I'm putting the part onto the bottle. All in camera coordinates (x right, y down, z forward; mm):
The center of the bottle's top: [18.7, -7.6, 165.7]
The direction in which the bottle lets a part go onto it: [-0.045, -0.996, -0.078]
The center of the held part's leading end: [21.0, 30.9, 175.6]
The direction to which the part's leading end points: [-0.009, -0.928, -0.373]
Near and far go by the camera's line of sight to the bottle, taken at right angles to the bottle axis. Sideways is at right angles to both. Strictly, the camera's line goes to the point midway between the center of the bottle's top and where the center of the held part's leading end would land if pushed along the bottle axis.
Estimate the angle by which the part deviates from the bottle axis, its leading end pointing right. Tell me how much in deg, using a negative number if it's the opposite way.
4

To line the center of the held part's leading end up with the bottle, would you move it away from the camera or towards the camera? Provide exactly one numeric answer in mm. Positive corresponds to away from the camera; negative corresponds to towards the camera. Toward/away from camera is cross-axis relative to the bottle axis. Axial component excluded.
-6.9

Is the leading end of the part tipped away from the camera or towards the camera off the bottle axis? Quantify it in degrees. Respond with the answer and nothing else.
Towards, 17°
